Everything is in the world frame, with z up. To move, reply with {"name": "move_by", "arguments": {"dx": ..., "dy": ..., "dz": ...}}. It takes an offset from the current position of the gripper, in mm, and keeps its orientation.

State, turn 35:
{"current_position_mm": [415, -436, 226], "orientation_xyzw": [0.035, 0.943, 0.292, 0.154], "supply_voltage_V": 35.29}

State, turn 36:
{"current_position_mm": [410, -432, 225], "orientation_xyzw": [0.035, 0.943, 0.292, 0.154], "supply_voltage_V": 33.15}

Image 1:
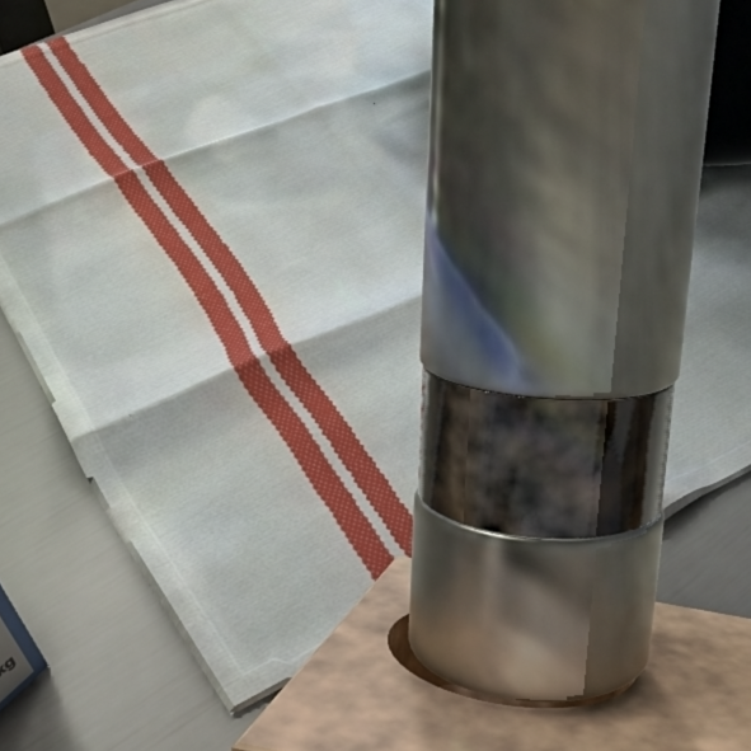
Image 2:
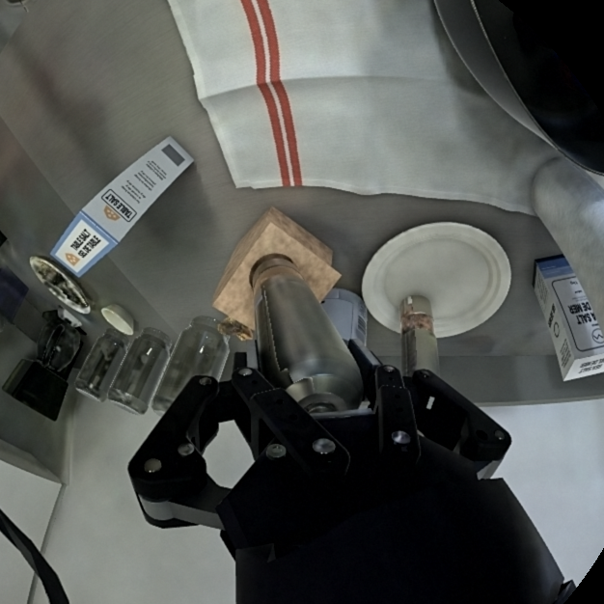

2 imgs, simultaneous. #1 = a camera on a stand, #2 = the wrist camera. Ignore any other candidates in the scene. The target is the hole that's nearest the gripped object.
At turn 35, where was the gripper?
[415, -436, 226]
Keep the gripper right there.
{"name": "move_by", "arguments": {"dx": 0, "dy": 0, "dz": 0}}
